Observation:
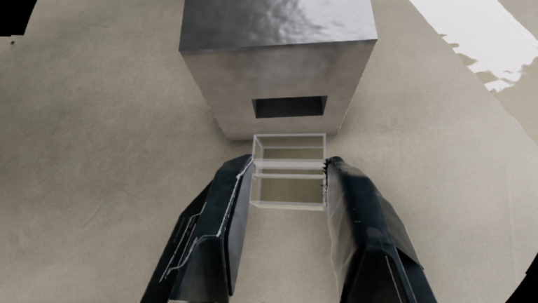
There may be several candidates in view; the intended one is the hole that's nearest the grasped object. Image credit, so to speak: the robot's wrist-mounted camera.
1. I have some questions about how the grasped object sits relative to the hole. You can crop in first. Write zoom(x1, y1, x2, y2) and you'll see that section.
zoom(220, 40, 400, 220)
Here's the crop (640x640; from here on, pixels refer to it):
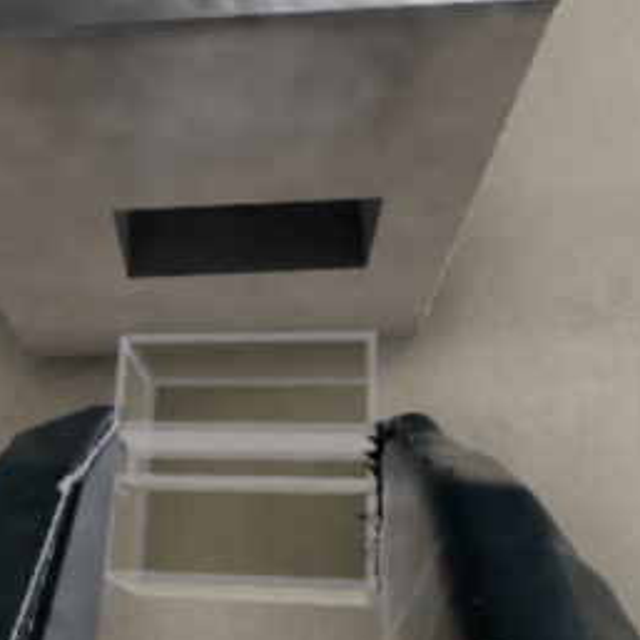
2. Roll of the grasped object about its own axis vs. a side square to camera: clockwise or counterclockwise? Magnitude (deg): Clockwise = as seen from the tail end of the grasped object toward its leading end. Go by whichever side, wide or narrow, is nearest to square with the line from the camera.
counterclockwise, 8°
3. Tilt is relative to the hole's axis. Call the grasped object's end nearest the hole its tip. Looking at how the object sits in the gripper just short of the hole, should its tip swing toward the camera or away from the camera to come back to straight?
Its tip should swing 2° away from the camera.
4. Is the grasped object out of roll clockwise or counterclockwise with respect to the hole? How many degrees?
counterclockwise, 7°
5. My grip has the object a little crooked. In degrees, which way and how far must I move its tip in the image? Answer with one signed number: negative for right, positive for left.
5°
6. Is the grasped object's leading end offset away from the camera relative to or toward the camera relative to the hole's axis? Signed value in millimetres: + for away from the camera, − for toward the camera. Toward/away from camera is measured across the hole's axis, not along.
4.5
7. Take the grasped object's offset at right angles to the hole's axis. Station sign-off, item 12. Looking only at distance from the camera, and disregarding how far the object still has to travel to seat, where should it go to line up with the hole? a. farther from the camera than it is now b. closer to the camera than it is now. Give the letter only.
b
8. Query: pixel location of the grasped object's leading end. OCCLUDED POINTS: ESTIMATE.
[253, 357]
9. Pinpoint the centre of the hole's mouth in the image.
[246, 240]
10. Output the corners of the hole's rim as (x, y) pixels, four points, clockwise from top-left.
[111, 210], [384, 197], [366, 267], [127, 278]
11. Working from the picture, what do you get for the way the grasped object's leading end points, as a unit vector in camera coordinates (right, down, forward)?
[0.07, -0.95, 0.31]
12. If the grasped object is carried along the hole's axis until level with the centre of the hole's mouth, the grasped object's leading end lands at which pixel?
[248, 258]
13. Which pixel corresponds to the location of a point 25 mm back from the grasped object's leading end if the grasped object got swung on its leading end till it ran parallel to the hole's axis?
[263, 566]
